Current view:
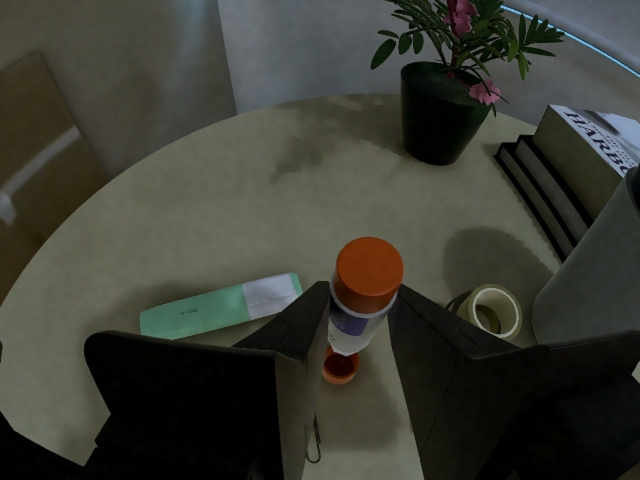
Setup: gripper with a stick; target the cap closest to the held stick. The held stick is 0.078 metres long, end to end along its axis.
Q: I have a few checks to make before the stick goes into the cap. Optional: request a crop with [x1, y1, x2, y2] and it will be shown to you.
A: [260, 280, 400, 420]
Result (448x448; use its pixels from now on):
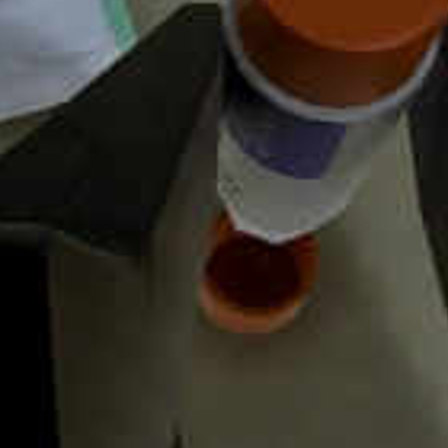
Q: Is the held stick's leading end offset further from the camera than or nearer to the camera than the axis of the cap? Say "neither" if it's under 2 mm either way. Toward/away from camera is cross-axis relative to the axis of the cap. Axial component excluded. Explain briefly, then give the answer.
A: Leading end at [275, 189], cap at [258, 257]
Gap along the axis ≈ 28.3 mm
Pushed straight in, it lands at [261, 239]
Its miss has a component of 19.0 px further from the camera
Scale that way ≈ 5.43 px/mm
Offset = 19.0 / 5.43 = 3.5 mm
Answer: Further
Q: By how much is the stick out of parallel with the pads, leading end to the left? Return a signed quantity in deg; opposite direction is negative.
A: 0
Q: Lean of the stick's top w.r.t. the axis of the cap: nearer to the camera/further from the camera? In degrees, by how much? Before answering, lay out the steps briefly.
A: If it were straight, the stick would be seen about 19° from end-on
It's seen about 15° from end-on
Its top leans 19 - 15 = 4° nearer to the camera, so its leading end points further from the camera
Answer: 4 deg nearer
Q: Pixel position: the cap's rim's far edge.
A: [271, 210]
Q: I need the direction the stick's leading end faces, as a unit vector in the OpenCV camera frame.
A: [-0.01, 0.53, 0.85]
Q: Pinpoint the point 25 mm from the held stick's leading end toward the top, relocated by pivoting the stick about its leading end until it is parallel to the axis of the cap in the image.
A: [292, 129]
